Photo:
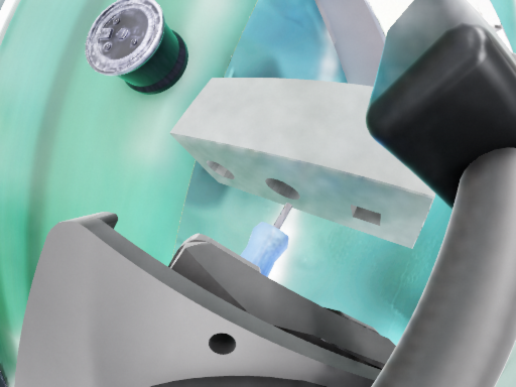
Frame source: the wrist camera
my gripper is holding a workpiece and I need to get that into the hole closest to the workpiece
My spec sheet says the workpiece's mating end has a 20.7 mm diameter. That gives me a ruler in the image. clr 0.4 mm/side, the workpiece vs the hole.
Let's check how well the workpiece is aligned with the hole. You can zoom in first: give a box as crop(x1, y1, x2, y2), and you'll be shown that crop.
crop(210, 170, 350, 310)
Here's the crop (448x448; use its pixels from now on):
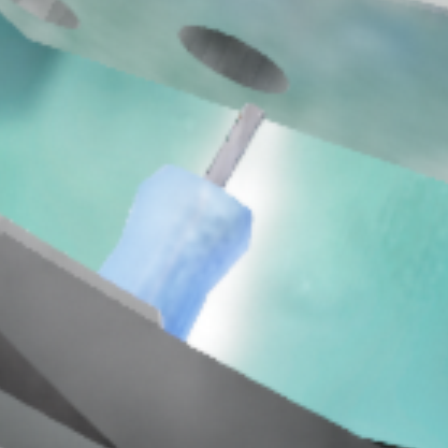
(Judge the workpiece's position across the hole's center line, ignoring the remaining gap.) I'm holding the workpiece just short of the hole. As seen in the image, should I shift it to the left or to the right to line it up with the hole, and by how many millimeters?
To the left, 7.2 mm
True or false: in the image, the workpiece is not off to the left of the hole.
True
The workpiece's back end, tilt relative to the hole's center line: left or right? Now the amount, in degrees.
2 degrees left
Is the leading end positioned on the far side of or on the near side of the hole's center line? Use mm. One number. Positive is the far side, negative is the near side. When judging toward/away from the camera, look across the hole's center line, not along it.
-1.6
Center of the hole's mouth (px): x=233, y=60
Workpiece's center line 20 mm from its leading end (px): x=196, y=212
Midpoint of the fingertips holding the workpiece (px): x=84, y=383
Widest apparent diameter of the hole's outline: 124 px
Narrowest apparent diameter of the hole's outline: 40 px
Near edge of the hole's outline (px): x=241, y=40
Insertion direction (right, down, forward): [0.47, -0.84, 0.27]
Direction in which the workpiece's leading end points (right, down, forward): [0.50, -0.83, 0.25]
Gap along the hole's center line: 6.4 mm
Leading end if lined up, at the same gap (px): x=216, y=92
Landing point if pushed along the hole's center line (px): x=272, y=77
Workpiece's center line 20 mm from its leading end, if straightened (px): x=201, y=214
